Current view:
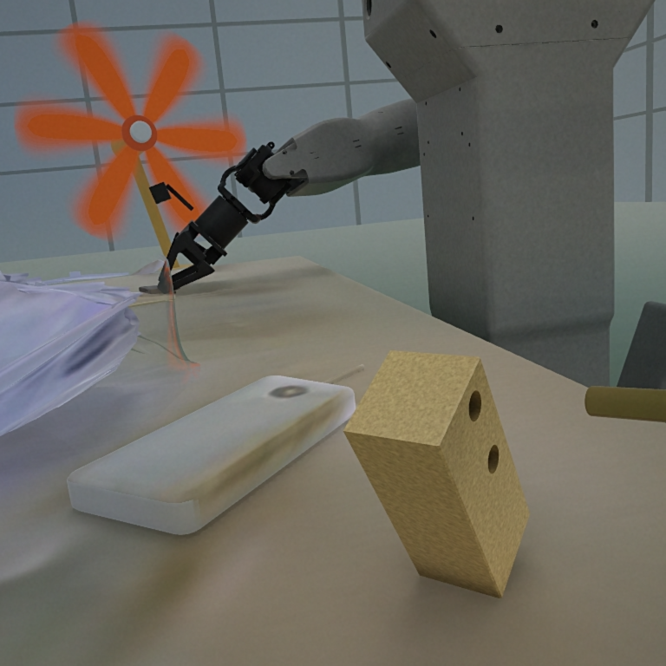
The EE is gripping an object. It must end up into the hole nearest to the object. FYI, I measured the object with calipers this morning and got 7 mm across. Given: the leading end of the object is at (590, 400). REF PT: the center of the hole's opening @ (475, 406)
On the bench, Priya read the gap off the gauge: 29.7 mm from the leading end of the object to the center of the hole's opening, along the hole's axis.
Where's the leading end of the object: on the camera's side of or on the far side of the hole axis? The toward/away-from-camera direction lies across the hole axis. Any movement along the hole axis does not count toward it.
camera's side

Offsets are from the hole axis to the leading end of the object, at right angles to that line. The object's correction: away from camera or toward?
Away from the camera.
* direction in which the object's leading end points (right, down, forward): [-0.70, 0.01, 0.71]
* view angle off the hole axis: 68°

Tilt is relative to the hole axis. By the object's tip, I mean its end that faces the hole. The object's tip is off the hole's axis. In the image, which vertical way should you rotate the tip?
Up

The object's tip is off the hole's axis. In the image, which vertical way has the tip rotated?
Down

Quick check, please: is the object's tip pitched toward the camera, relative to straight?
No

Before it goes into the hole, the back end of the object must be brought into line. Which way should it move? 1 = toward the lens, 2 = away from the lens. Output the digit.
2
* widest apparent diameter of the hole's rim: 32 px
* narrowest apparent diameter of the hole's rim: 12 px
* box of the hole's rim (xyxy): [468, 390, 481, 421]
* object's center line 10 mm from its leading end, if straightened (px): (637, 405)
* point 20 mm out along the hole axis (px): (552, 415)
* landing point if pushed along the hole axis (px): (470, 388)
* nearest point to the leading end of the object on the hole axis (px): (593, 420)
